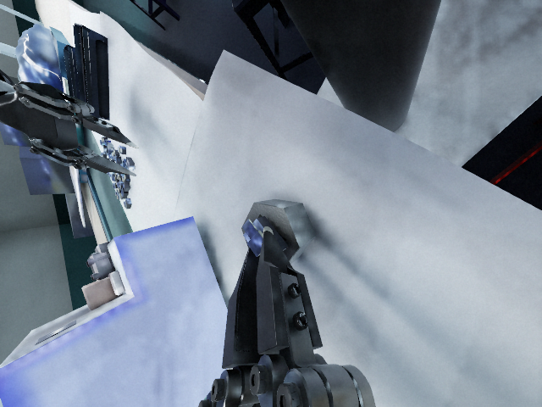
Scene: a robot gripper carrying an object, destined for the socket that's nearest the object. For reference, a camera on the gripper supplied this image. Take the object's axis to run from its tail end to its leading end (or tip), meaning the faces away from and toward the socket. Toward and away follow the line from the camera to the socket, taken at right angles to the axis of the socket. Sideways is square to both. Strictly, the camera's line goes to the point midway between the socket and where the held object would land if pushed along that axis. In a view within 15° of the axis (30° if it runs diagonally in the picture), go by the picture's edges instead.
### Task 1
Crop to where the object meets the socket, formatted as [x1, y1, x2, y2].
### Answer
[210, 200, 310, 300]
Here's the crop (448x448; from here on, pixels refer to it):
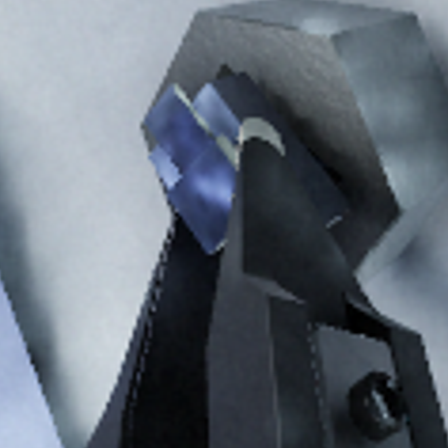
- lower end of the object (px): (262, 172)
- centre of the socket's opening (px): (252, 162)
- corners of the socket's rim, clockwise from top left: (223, 62), (342, 179), (282, 265), (177, 149)
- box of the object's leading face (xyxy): [185, 71, 352, 272]
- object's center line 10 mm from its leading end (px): (222, 192)
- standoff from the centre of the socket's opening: 1.2 mm
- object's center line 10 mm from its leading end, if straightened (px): (220, 192)
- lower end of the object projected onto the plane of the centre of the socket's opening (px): (267, 169)
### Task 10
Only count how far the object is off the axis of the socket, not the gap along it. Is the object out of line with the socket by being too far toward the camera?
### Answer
Yes
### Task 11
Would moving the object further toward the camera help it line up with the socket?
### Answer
No
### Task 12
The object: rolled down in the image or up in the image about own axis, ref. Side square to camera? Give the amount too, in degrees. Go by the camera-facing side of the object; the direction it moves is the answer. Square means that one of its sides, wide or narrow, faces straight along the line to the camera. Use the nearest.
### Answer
up, 15°
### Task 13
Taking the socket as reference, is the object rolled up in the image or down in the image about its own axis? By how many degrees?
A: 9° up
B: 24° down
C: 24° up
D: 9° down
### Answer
D
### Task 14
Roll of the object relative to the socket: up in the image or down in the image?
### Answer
down
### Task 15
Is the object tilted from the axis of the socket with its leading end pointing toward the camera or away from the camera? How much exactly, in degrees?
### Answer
away, 1°
